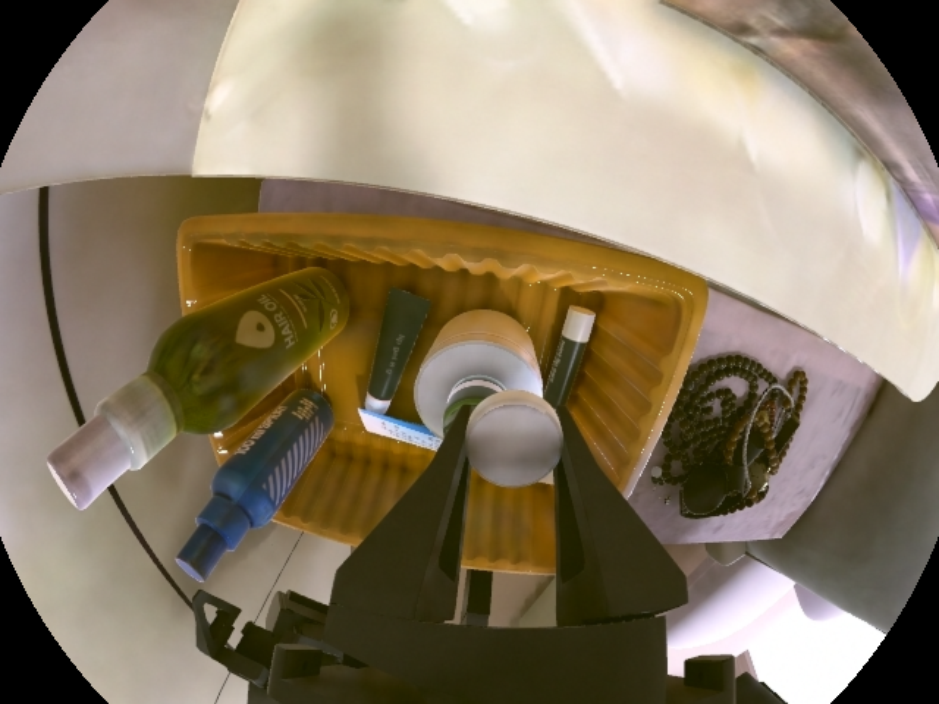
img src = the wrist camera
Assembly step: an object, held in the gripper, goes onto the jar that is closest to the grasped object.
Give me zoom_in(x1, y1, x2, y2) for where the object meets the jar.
zoom_in(400, 260, 650, 510)
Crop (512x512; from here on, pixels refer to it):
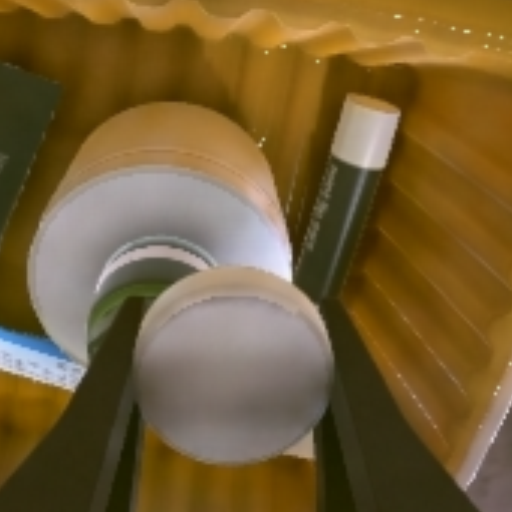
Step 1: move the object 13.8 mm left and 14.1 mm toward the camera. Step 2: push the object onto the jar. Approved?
No. That move goes the wrong way. Swing the object's back end 11° away from the camera, pivoting on its leading end. Shift the object 13.8 mm left and 14.1 mm away from the camera. Then push it straight on.
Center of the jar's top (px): [152, 369]
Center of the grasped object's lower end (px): [232, 357]
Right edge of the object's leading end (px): [328, 361]
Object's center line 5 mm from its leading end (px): [232, 369]
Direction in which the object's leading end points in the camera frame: [0.10, -0.19, 0.98]
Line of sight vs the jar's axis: 37°
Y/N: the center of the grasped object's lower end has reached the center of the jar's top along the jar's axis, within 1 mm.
No
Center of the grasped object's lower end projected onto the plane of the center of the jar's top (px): [231, 312]
